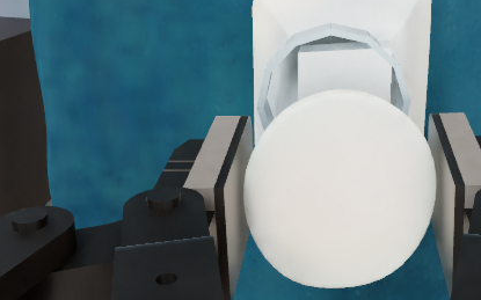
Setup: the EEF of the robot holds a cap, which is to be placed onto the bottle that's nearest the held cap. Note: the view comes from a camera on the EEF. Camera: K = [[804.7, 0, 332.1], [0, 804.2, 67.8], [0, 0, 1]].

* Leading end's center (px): [339, 182]
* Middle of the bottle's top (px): [334, 104]
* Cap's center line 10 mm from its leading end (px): [339, 191]
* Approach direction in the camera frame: [-0.02, -0.17, 0.99]
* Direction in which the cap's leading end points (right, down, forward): [0.00, -0.03, 1.00]
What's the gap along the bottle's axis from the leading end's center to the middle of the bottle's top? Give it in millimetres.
Unclear when looking along the axis: probably 5 to 23 mm. A side view would help.
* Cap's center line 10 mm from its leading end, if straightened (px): [340, 198]
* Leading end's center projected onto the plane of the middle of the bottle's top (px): [338, 166]
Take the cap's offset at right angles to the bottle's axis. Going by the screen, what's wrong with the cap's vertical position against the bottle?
It's low
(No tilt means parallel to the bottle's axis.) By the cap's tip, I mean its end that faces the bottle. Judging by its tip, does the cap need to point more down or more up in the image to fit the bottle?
up
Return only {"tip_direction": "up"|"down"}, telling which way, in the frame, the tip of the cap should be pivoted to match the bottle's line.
{"tip_direction": "up"}
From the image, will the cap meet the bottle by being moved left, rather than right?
Yes
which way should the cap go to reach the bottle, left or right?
left
